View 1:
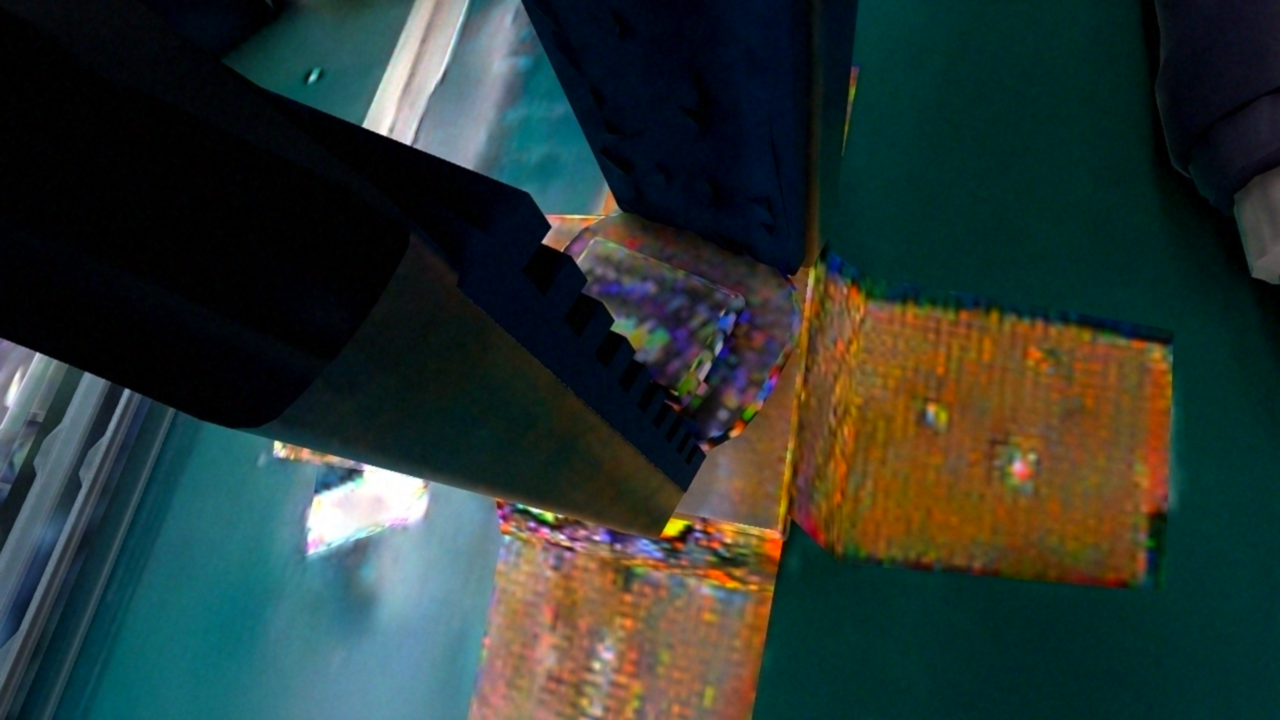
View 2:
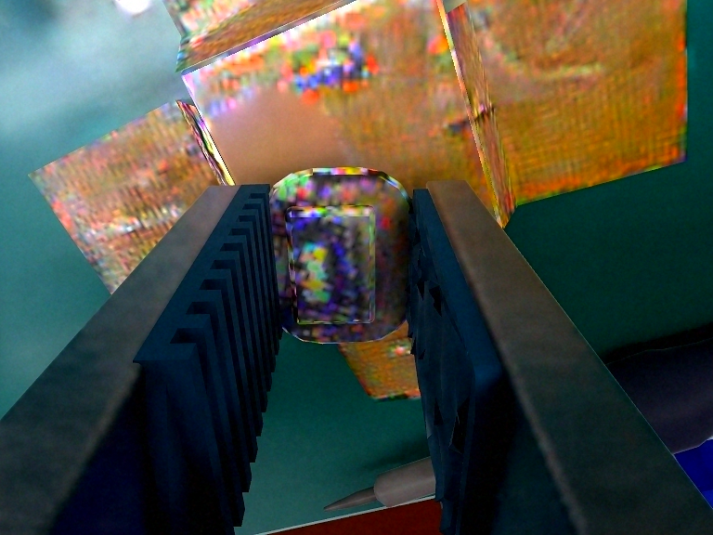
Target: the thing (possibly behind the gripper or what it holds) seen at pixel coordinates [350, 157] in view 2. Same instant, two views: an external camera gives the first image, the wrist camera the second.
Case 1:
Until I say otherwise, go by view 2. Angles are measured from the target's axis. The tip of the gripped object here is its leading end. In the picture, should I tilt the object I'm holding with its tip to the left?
No
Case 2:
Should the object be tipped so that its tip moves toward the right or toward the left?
Its tip should move toward the right.
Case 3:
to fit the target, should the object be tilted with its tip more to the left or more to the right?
right
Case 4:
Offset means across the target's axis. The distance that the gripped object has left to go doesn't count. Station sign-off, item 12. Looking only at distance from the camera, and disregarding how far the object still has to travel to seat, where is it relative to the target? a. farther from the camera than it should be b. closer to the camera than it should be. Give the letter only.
a
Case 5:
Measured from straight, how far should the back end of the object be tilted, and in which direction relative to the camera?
2°, away from the camera
